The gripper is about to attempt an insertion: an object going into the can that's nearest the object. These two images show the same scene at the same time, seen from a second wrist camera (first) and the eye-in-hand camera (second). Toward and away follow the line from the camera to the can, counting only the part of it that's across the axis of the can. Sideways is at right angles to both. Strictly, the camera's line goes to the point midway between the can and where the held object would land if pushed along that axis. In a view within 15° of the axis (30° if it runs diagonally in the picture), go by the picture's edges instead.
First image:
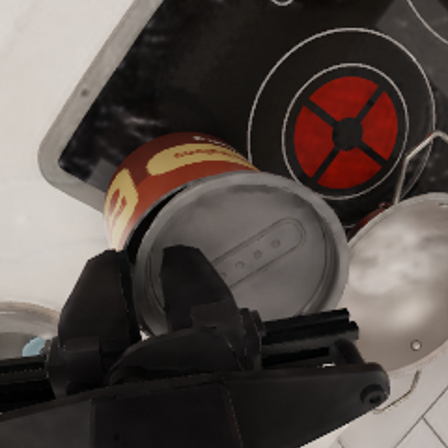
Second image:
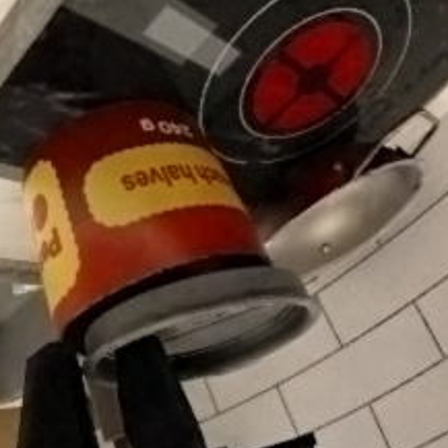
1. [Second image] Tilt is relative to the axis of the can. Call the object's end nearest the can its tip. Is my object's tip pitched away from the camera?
Yes.
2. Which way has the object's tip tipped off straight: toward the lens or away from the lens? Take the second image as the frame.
Away from the lens, by 2°.
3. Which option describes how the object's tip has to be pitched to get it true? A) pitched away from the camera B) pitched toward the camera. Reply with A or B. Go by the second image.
B
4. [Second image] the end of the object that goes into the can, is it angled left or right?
right
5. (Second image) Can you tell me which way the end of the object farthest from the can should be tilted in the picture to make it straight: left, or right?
Right
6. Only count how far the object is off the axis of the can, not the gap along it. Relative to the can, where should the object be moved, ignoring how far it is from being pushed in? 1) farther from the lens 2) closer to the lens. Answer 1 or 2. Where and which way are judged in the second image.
1
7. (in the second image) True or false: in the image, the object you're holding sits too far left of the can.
False
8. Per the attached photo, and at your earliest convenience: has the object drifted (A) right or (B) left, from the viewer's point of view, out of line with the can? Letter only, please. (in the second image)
A
